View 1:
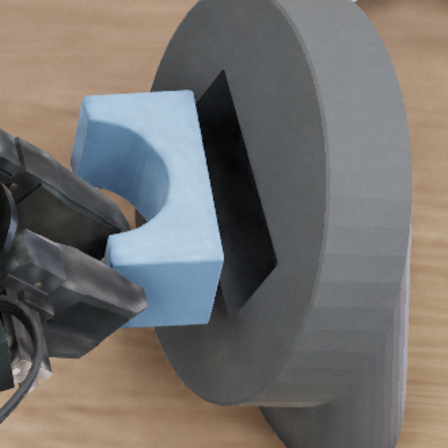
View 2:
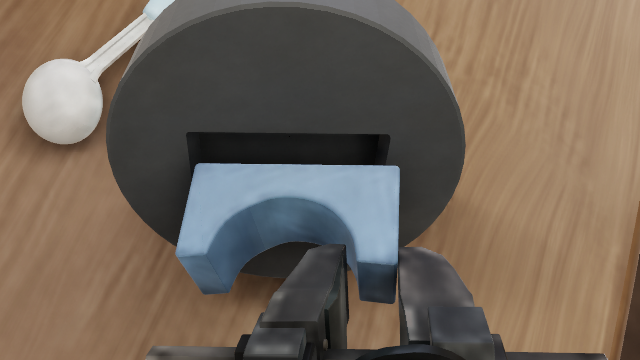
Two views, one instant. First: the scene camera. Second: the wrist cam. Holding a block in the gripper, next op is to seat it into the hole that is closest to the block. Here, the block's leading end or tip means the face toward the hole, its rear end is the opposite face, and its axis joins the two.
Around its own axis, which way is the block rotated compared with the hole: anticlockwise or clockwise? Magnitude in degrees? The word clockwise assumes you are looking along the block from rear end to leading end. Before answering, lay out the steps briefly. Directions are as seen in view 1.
Across its leading end, its midline runs from (185, 120) to (217, 294)
Matched to the hole, that would run from (188, 110) to (214, 304)
So it's rolled about 8° anticlockwise
Answer: 8° anticlockwise

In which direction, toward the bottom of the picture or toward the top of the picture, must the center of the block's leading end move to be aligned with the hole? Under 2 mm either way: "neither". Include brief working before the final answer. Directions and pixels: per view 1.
Leading end at (201, 206), hole at (227, 194)
Gap along the axis ≈ 9.1 mm
Pushed straight in, it lands at (230, 207)
Its miss has a component of 12.8 px toward the bottom of the picture
Scale that way ≈ 3.65 px/mm
Offset = 12.8 / 3.65 = 3.5 mm
Answer: Up

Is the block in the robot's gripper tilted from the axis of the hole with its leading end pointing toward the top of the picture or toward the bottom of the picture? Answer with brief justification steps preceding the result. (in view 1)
Leading end at (201, 206)
20 mm back along its center line: (129, 207)
If it were straight, that would be at (135, 204)
The difference has a component of 3.1 px toward the bottom of the picture
At about 3.68 px/mm, that's 3.1 / 3.68 = 0.8 mm
Its rear end leans asin(0.8 / 20) = 2° that way, so its leading end points toward the top of the picture
Answer: Up

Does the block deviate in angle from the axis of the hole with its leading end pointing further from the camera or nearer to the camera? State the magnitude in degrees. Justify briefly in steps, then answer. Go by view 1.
If it were straight, the block would be seen about 63° from end-on
It's seen about 79° from end-on
Its rear end leans 79 - 63 = 16° further from the camera, so its leading end points nearer to the camera
Answer: 16° nearer

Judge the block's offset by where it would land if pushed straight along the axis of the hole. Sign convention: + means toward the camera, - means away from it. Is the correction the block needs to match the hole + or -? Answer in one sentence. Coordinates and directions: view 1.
The correction is -.

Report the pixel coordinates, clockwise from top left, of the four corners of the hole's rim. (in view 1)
(222, 64), (277, 263), (231, 324), (178, 127)

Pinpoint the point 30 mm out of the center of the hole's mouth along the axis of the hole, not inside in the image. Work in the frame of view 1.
(128, 191)

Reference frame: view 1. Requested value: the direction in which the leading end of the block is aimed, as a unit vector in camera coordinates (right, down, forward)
[0.97, -0.01, 0.22]

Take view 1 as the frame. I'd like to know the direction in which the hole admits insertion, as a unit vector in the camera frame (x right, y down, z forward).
[0.88, 0.03, 0.48]

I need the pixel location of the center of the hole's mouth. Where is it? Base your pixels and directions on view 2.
(287, 171)

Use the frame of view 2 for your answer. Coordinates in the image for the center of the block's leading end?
(300, 189)

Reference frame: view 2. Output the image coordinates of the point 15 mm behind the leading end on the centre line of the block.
(293, 231)

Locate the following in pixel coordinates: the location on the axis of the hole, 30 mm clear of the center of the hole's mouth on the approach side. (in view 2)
(284, 239)

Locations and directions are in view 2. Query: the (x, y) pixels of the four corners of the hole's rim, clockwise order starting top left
(181, 131), (390, 134), (380, 205), (195, 203)

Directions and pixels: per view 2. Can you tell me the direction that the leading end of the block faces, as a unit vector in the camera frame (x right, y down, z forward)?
[0.11, -0.83, 0.55]

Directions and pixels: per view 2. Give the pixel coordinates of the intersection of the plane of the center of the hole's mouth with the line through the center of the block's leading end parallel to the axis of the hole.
(300, 170)

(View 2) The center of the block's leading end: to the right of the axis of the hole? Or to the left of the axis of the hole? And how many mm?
4.3 mm right

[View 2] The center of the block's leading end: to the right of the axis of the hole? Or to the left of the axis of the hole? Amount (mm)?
4.3 mm right

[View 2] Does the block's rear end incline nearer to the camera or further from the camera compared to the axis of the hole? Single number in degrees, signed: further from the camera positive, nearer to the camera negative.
15

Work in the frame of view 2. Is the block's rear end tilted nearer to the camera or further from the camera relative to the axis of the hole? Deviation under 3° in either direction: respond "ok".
Further
